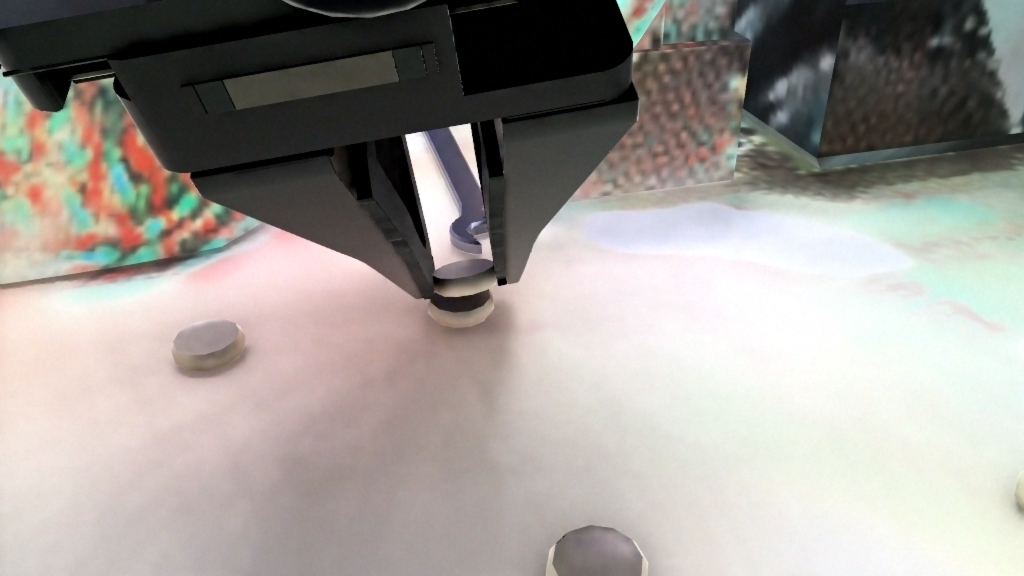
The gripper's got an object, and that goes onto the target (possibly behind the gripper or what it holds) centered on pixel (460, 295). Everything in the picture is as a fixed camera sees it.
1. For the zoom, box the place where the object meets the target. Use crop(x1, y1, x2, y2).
crop(370, 210, 510, 350)
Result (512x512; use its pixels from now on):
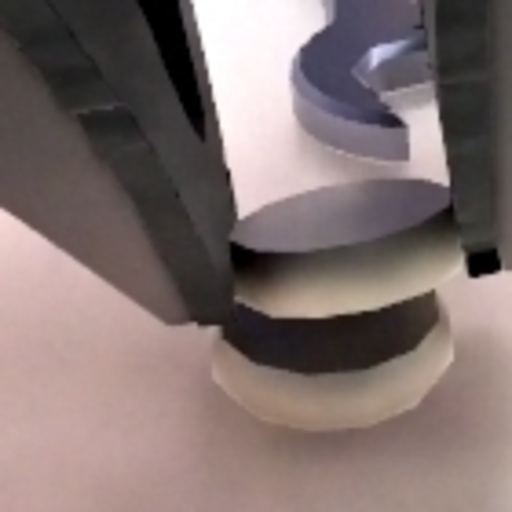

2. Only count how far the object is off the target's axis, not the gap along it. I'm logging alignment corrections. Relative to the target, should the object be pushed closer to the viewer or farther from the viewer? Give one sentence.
It should be pushed farther from the viewer.

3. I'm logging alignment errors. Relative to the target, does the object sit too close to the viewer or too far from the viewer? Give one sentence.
It sits too close to the viewer.

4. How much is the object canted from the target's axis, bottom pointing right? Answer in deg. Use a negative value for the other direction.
7

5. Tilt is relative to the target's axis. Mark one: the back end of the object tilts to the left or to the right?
left

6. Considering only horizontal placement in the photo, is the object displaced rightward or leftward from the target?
It's displaced rightward.

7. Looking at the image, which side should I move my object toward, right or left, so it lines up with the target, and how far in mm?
Left, 2 mm

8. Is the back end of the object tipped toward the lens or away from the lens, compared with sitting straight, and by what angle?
Away from the lens, 14°

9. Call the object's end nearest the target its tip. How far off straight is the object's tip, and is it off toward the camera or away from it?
14°, toward the camera
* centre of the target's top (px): (329, 313)
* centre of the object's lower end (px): (353, 279)
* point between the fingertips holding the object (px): (348, 228)
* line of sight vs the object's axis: 73 degrees
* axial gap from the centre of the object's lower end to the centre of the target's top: 4 mm
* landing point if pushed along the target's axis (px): (356, 325)
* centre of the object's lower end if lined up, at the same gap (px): (326, 266)
